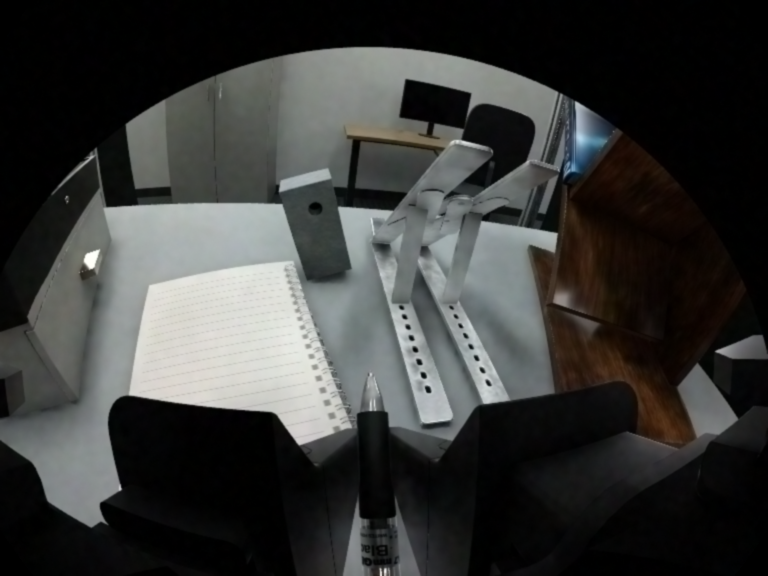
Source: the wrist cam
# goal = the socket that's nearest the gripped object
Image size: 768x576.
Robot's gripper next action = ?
Tilt the gripped object's rear end 12° right and 17° toward the camera, pivoting on its leading end. Shift the gripped object 10 mm left. Then push it straight in.
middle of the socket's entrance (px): [315, 208]
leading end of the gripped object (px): [370, 370]
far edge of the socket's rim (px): [316, 215]
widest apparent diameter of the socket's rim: 14 px
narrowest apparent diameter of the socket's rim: 13 px
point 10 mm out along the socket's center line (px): [316, 213]
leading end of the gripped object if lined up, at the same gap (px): [345, 377]
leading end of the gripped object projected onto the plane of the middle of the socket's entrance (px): [327, 205]
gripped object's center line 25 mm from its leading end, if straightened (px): [387, 428]
